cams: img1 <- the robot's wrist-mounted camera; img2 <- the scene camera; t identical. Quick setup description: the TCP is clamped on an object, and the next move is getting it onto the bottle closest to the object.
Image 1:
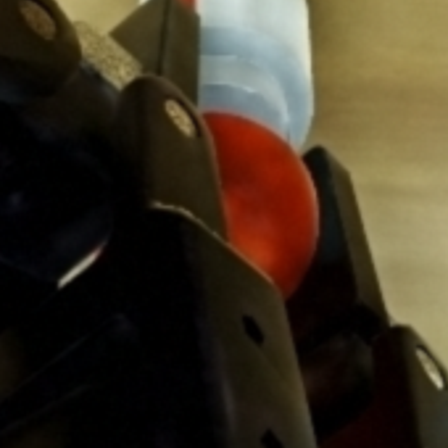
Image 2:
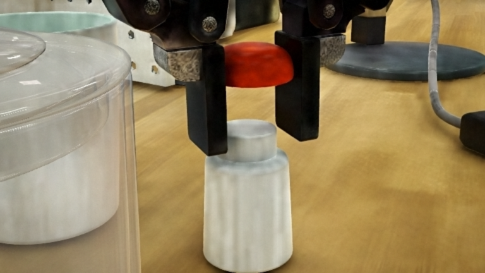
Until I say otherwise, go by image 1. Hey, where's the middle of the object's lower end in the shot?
(204,208)

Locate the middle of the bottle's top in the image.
(218,148)

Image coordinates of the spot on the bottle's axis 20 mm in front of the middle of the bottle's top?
(215,228)

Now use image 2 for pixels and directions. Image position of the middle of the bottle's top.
(246,127)

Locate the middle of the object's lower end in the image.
(251,77)

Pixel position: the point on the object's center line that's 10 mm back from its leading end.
(251,50)

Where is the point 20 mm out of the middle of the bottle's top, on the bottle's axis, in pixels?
(245,72)

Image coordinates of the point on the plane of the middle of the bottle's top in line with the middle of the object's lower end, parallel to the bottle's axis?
(252,126)

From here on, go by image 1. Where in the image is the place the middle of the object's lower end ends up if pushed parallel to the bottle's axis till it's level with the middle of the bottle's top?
(208,138)

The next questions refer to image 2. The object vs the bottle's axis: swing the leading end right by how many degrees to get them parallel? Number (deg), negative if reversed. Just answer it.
-1

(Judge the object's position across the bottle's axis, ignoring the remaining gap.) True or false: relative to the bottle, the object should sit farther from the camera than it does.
False

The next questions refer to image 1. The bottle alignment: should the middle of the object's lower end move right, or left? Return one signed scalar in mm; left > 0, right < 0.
-1.6

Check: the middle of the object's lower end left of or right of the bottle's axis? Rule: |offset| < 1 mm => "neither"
Left
